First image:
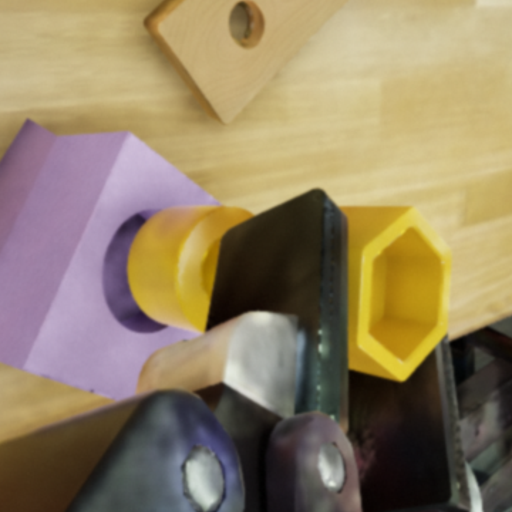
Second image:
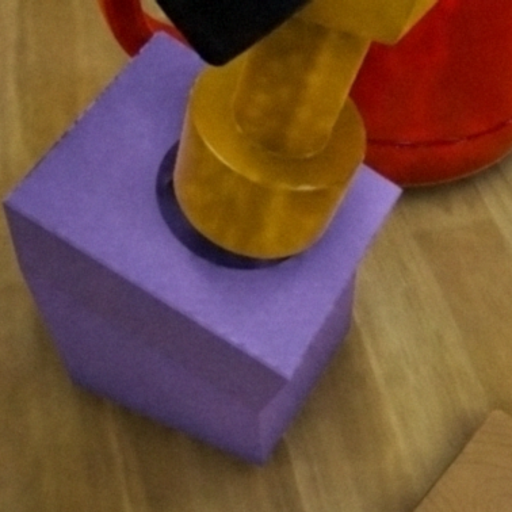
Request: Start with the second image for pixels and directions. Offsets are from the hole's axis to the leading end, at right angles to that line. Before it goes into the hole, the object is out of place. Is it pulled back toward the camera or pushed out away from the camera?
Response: Pulled back
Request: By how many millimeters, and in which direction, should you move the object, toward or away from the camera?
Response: 2.0 mm away from the camera
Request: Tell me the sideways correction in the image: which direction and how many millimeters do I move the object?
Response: Left, 2.4 mm
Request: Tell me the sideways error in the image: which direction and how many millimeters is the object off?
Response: Right, 2.4 mm
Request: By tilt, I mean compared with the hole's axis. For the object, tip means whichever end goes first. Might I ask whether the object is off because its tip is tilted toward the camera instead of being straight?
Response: Yes
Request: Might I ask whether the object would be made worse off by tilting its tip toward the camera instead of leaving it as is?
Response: Yes
